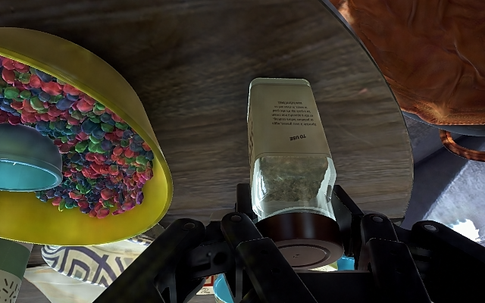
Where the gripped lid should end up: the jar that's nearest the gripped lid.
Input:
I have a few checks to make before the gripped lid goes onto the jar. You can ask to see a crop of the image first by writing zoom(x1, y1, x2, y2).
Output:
zoom(230, 123, 410, 303)
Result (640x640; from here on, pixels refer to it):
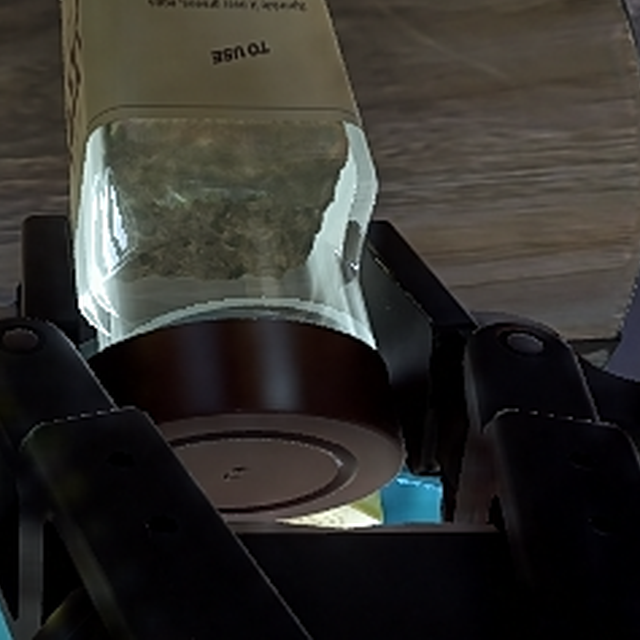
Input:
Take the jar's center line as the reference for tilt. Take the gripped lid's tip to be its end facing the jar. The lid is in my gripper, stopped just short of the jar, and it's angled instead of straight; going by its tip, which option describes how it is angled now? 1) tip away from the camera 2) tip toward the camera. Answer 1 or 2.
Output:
2
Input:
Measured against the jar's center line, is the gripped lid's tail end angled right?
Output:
No
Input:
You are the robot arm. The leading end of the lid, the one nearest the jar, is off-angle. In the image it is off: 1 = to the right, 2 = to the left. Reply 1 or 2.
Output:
1
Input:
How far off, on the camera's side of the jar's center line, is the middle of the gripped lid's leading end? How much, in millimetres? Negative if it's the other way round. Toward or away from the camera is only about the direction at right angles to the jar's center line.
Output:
-0.7
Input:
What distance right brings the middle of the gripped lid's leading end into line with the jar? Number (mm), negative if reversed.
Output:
2.1
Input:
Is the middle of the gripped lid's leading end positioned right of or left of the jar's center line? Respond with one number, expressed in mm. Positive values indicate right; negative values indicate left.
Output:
-2.1
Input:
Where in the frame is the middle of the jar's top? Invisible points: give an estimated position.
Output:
(237, 370)
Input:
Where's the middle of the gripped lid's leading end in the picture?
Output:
(225, 388)
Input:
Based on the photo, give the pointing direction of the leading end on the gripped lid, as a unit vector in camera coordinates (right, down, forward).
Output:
[0.00, -0.78, 0.62]
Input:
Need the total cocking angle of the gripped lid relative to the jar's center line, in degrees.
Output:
4 deg
